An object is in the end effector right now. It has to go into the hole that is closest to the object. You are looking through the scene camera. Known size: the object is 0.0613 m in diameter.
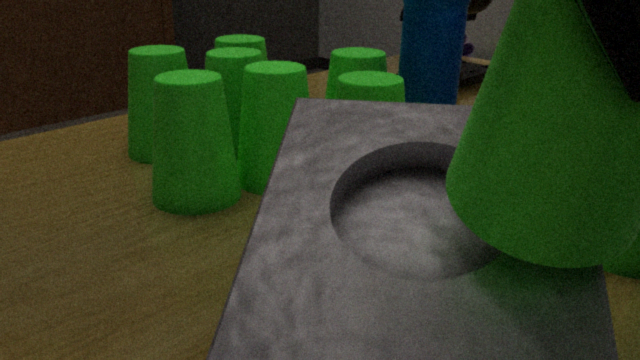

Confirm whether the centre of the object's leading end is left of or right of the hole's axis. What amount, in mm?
Right, 38.0 mm

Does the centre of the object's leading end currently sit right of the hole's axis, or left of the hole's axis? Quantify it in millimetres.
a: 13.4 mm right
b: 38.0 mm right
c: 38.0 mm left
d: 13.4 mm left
b

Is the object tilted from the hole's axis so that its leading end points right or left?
Left

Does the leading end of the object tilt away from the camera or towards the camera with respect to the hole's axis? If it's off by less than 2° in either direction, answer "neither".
Towards
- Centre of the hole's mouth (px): (421, 203)
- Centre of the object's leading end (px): (539, 195)
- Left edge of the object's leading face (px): (446, 175)
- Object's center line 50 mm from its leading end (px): (591, 62)
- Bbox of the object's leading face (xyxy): [445, 137, 639, 268]
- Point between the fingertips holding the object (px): (621, 28)
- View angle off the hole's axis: 42°
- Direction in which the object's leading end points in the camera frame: [-0.03, 0.74, 0.68]
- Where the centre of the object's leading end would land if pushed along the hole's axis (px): (534, 214)
